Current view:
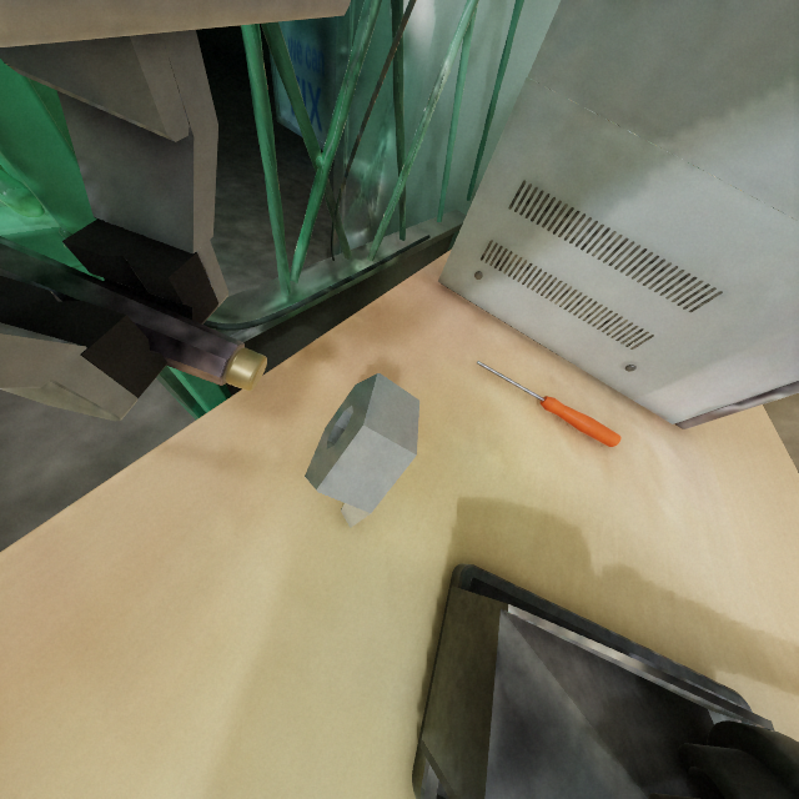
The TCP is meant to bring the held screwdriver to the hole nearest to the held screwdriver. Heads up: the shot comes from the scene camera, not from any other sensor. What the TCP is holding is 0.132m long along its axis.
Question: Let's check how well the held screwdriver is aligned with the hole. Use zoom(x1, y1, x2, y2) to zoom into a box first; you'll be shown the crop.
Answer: zoom(100, 280, 440, 620)
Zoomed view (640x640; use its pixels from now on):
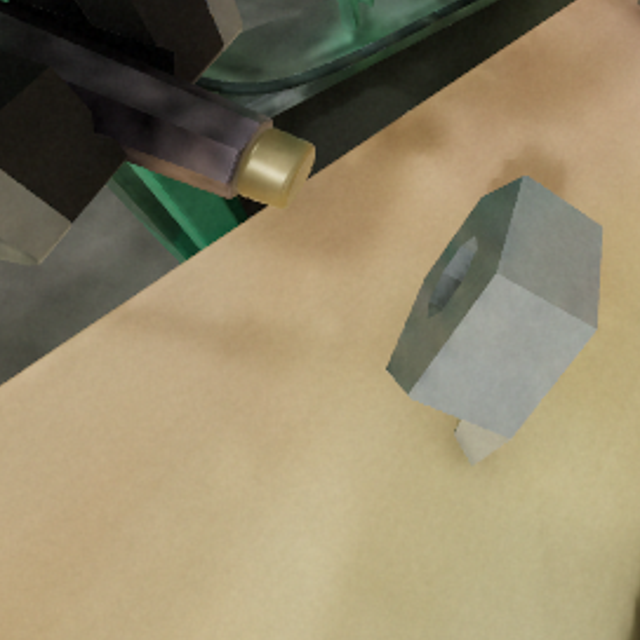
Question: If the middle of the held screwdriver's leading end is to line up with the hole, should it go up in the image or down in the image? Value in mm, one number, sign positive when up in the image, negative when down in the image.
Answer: -2.2
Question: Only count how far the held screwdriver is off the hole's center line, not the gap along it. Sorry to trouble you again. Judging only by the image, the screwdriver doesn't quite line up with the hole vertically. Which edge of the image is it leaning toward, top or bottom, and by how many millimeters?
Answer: Top, 2.2 mm
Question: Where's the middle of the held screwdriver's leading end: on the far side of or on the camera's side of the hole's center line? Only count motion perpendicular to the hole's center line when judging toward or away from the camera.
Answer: camera's side
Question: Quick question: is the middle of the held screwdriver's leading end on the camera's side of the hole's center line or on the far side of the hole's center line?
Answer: camera's side
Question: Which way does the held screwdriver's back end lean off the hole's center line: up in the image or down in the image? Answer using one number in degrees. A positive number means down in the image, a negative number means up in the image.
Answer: +8
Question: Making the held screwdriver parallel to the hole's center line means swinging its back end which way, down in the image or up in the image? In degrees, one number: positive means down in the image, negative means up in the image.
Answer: -8
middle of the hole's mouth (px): (451, 276)
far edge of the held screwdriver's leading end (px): (306, 181)
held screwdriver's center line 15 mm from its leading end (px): (175, 127)
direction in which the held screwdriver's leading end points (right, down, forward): [0.85, 0.39, 0.36]
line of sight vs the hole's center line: 77°
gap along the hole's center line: 26.4 mm
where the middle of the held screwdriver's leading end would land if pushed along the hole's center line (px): (466, 269)
